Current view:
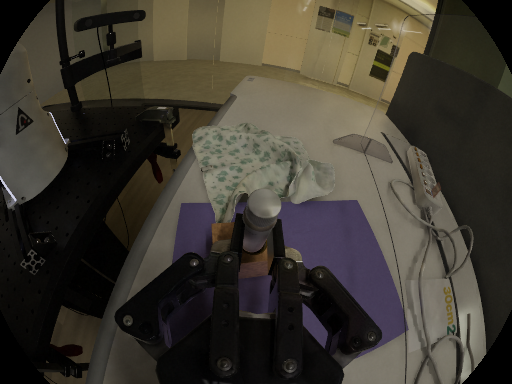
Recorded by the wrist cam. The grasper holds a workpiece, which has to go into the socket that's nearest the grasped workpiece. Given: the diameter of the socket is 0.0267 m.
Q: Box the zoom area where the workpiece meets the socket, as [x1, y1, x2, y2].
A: [210, 140, 340, 270]
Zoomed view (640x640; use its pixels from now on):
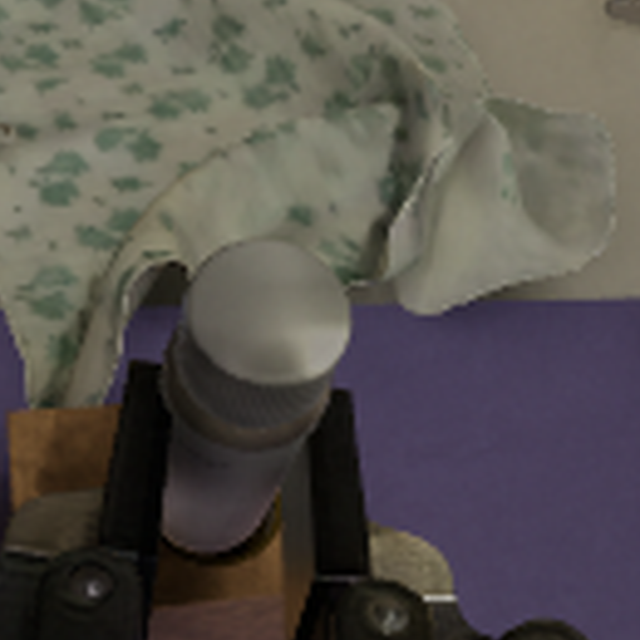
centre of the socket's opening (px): x=214, y=504
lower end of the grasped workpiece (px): x=204, y=496
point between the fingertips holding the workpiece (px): x=232, y=421
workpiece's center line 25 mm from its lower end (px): x=219, y=453
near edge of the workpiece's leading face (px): x=190, y=552
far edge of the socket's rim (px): x=226, y=453
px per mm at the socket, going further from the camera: 4.0
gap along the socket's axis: 18.5 mm
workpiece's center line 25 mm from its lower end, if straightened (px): x=219, y=430
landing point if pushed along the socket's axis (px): x=195, y=536
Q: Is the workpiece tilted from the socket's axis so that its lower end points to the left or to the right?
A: left
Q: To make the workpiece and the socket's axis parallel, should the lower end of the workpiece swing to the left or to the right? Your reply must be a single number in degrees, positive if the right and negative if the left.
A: 2
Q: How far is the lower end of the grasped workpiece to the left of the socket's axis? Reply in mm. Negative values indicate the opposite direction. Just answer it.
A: 2.3
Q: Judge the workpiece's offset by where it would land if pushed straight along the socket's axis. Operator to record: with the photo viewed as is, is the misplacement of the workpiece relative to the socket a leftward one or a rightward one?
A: Leftward
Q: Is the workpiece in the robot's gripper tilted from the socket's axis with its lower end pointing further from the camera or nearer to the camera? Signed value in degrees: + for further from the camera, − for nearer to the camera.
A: 10
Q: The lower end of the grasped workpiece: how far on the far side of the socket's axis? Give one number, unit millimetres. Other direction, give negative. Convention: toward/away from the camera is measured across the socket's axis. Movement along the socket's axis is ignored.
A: -8.8
